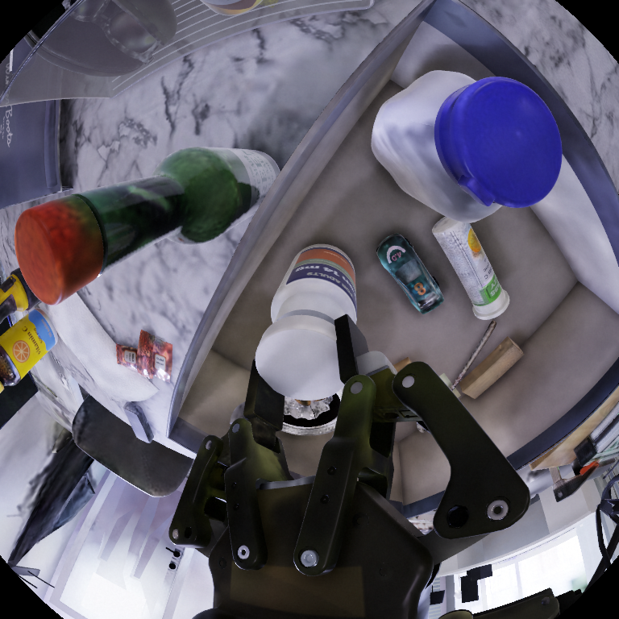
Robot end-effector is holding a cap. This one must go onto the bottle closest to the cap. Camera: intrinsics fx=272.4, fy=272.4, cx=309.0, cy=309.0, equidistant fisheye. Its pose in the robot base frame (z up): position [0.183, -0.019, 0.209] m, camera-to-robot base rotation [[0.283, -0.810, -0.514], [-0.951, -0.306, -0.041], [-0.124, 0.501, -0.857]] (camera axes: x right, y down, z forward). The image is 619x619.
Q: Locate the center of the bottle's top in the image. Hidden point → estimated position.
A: (307, 343)
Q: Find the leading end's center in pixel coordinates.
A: (305, 354)
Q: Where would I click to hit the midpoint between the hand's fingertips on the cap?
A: (307, 346)
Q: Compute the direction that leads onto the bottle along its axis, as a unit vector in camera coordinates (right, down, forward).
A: [0.12, -0.50, 0.86]
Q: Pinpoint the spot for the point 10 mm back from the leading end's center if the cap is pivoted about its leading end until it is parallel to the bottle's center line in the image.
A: (302, 368)
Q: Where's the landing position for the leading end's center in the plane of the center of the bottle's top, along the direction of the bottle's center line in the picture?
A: (307, 345)
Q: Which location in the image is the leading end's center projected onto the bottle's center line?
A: (305, 352)
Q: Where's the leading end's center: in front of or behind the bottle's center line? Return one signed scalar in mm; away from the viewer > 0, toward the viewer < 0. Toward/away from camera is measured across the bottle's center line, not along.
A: 1.7
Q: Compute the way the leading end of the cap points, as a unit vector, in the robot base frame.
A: [-0.02, 0.01, -1.00]
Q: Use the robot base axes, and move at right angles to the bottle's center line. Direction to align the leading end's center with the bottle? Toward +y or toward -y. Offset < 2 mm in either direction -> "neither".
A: neither
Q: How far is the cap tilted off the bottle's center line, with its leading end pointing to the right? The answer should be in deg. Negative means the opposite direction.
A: 0
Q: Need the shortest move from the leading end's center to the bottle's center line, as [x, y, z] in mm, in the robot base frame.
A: [1.6, 0.2, 0.0]
